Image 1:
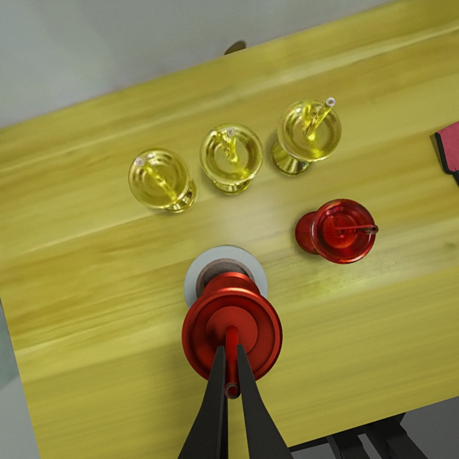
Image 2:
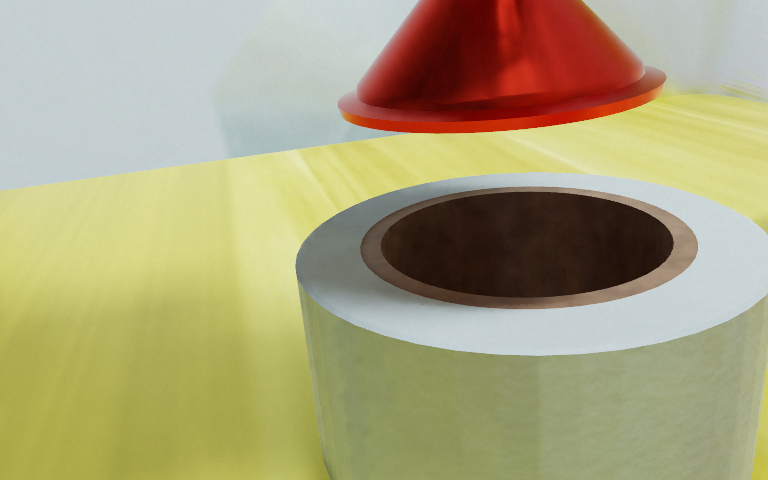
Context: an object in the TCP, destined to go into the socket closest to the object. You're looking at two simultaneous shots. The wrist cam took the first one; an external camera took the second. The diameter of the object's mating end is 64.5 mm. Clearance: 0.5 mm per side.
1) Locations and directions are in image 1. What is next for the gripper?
Move the object 7.6 mm left and 6.0 mm up in the image. Then slide it straight in.
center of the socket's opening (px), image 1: [225, 288]
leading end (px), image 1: [231, 301]
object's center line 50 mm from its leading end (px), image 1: [231, 321]
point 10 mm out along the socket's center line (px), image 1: [225, 290]
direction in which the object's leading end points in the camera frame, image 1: [0.01, 0.01, 1.00]
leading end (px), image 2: [495, 94]
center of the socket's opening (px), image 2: [521, 234]
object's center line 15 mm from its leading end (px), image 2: [492, 18]
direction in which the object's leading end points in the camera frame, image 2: [0.11, 0.92, 0.37]
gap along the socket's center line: 34.1 mm
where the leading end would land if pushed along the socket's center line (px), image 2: [499, 248]
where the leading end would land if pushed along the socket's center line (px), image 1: [231, 293]
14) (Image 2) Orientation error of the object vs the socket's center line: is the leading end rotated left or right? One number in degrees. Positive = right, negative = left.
1
